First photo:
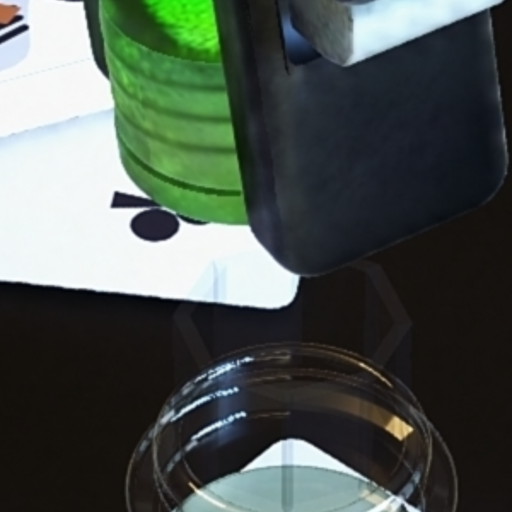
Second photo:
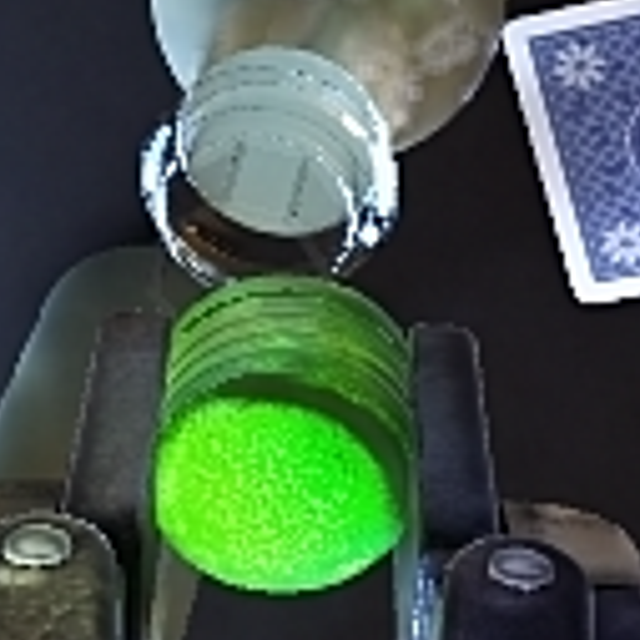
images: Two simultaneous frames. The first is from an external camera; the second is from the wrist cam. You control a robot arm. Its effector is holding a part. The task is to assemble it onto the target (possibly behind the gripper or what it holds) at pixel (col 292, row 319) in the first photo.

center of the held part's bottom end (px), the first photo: x=268, y=135
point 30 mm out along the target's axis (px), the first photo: x=293, y=55
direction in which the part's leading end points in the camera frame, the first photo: [0.10, 0.78, 0.62]
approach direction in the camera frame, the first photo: [-0.01, 0.73, 0.68]
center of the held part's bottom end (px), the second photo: x=286, y=384
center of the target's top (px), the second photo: x=239, y=282
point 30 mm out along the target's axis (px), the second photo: x=186, y=456
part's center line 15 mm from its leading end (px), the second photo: x=283, y=472
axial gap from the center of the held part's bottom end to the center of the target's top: 1.49 cm
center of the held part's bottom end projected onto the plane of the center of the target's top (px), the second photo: x=307, y=302
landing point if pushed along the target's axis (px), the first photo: x=268, y=263

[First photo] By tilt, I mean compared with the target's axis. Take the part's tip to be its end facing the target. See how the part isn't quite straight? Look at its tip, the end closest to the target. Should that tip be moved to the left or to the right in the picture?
Left

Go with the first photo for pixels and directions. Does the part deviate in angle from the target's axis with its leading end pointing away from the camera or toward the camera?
toward

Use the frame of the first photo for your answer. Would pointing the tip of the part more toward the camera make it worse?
Yes

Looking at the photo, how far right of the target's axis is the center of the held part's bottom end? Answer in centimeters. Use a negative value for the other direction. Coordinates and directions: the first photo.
-0.21

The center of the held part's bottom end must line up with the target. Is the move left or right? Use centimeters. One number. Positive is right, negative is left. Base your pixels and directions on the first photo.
0.21

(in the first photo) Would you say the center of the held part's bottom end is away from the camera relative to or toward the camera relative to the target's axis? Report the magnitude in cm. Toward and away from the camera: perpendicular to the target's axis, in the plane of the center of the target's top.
away, 0.71 cm

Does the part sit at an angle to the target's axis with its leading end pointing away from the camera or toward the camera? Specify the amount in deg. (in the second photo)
away, 4°

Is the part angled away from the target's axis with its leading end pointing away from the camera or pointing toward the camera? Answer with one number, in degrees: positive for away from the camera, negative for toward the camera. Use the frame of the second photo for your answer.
4
